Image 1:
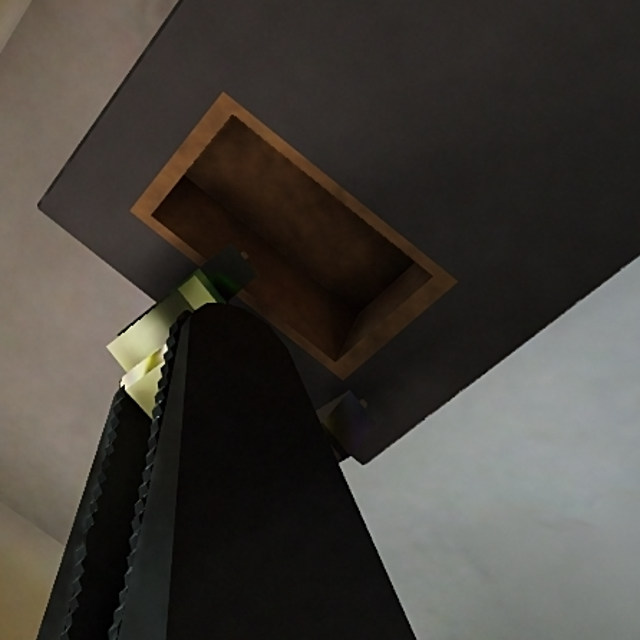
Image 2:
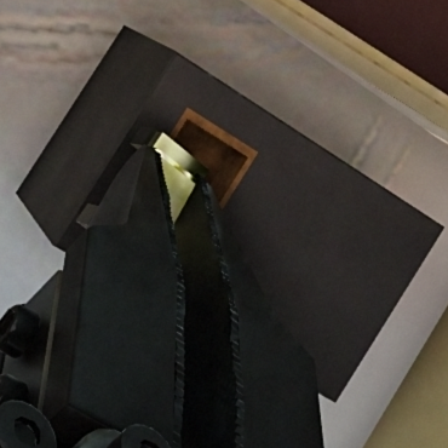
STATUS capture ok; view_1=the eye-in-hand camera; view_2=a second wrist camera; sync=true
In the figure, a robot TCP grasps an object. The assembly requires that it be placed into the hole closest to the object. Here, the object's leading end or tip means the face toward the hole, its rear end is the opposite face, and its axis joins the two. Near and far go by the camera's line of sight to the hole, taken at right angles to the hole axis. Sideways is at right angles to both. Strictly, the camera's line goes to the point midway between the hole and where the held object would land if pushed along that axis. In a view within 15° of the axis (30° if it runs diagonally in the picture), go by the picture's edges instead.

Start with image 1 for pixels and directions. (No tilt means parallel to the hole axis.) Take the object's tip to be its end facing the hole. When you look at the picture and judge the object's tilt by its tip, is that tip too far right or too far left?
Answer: The tip is too far right.
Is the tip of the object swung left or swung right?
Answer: It's swung right.
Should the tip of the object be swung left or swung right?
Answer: It should be swung left.
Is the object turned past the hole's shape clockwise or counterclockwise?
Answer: clockwise
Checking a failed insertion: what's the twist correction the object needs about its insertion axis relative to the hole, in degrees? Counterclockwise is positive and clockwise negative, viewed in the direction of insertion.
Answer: 7°
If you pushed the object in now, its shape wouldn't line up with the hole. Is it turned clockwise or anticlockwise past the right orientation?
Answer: It's turned clockwise past it.
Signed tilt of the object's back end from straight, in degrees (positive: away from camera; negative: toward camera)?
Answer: -3°
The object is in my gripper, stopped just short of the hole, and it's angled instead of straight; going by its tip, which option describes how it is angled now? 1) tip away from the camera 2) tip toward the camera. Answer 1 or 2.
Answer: 1
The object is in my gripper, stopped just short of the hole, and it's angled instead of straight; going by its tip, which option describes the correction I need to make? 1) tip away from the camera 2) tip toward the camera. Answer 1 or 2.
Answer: 2
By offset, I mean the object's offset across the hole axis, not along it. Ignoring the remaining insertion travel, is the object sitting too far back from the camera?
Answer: Yes.
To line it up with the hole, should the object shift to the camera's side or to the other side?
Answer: the camera's side
